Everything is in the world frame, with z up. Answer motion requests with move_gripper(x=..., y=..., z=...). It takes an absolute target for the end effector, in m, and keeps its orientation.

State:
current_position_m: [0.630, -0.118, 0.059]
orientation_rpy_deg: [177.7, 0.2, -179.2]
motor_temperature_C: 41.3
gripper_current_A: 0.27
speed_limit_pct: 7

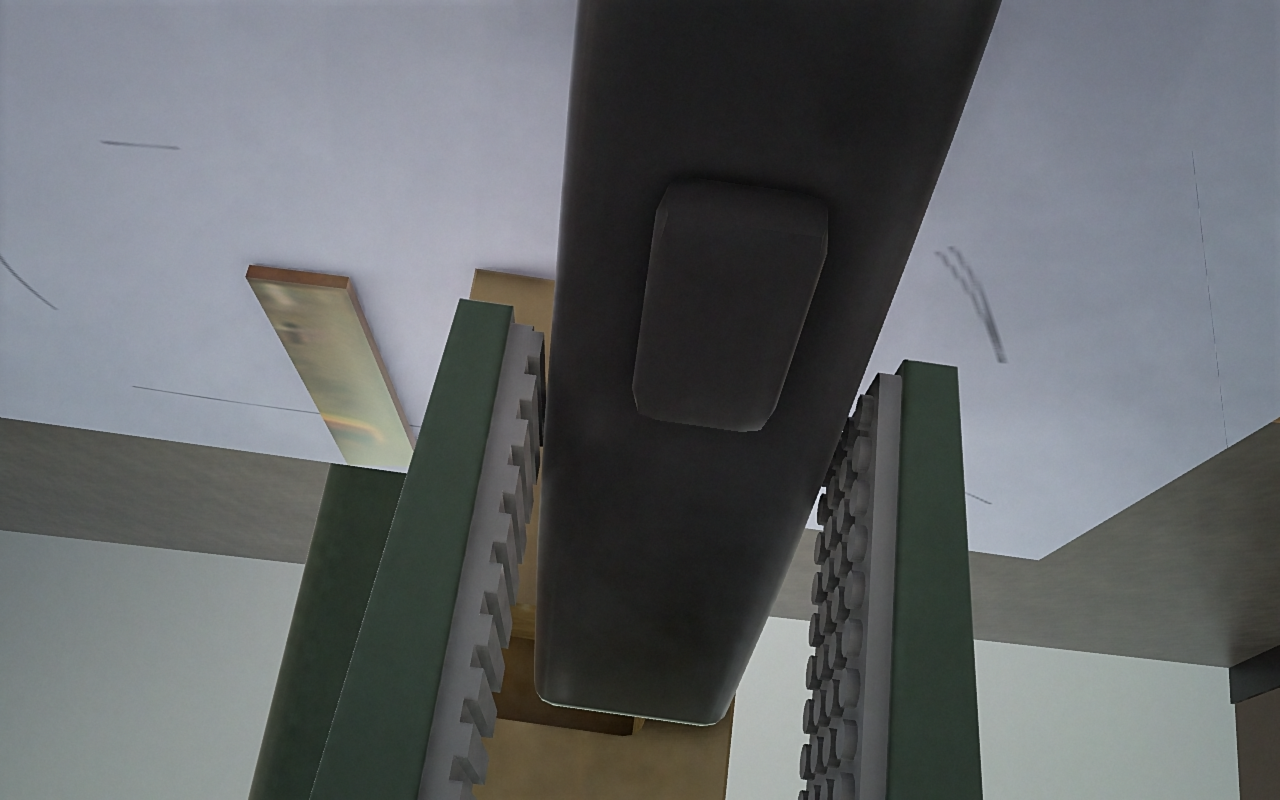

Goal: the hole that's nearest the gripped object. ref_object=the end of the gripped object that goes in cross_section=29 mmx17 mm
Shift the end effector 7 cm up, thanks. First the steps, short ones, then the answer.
Now at [0.630, -0.118, 0.059]
Move by [0.000, 0.000, 0.070]
x: 0.630 + 0.000 = 0.630
y: -0.118 + 0.000 = -0.118
z: 0.059 + 0.070 = 0.129
Answer: move_gripper(x=0.630, y=-0.118, z=0.129)
